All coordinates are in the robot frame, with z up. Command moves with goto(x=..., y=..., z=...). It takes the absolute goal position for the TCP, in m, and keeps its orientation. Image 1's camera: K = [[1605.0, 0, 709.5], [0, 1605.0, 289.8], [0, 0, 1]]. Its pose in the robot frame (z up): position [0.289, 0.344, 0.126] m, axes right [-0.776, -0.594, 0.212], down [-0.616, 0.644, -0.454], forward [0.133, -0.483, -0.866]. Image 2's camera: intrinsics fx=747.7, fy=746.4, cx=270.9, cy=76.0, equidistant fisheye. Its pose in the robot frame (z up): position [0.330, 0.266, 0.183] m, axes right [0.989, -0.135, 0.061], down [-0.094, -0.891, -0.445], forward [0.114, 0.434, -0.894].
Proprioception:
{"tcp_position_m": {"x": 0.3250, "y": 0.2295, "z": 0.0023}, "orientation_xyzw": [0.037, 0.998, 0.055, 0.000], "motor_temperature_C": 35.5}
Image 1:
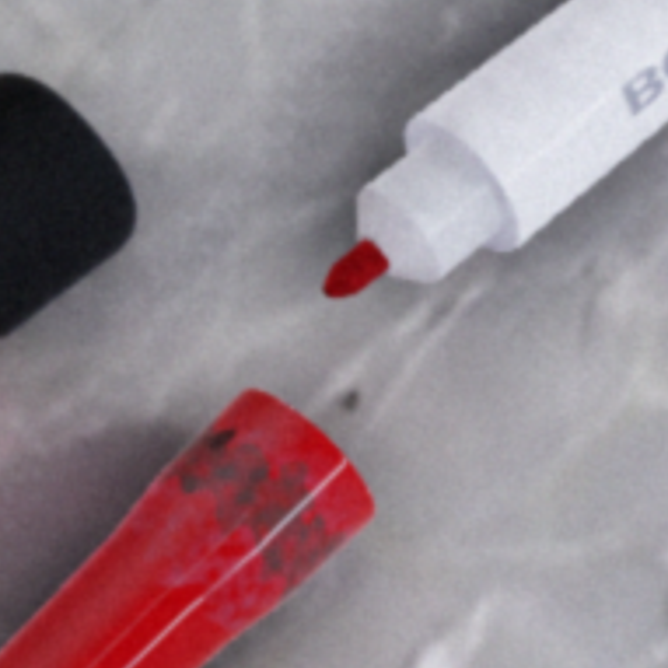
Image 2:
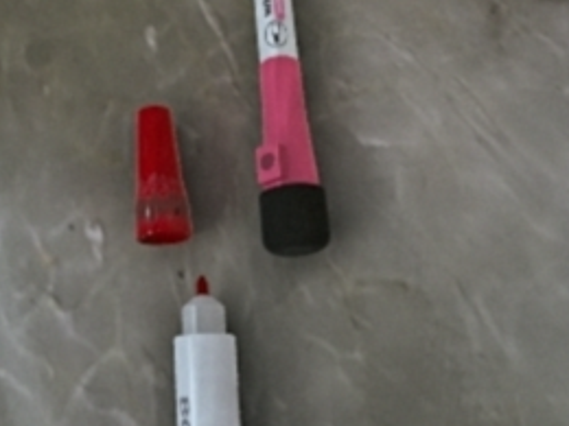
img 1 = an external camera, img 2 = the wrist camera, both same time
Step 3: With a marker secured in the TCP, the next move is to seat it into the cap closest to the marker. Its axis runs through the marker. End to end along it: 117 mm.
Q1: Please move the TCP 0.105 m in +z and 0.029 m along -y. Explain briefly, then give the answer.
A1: Now at {"x": 0.3250, "y": 0.2295, "z": 0.0023}
Move by {"x": 0.0000, "y": -0.0290, "z": 0.1050}
x: 0.3250 + 0.0000 = 0.3250
y: 0.2295 - 0.0290 = 0.2005
z: 0.0023 + 0.1050 = 0.1073
Final answer: goto(x=0.3250, y=0.2005, z=0.1073)
